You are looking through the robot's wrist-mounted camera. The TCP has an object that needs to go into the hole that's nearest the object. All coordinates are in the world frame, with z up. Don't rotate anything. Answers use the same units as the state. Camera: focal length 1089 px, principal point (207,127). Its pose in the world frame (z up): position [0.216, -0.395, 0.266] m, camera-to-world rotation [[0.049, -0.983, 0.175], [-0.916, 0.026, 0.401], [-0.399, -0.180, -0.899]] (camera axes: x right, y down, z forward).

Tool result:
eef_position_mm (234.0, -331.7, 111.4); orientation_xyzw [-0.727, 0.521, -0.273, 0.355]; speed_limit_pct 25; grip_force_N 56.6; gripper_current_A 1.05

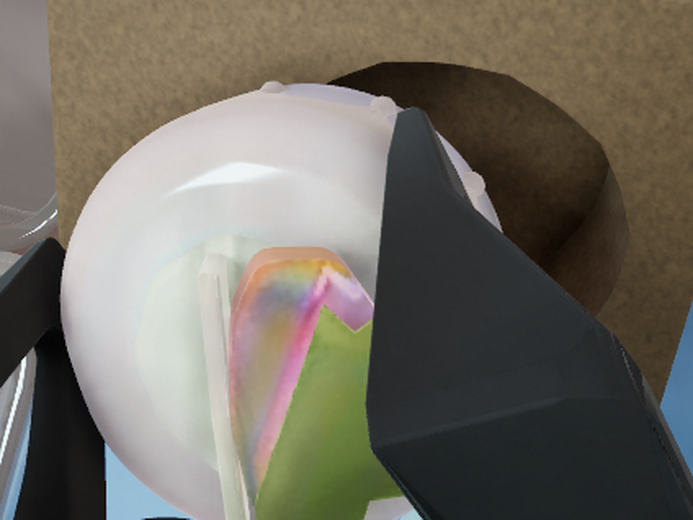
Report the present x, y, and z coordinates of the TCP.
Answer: (234.0, -331.7, 111.4)
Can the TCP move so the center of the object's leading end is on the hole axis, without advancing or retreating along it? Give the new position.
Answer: (233.5, -349.7, 108.3)
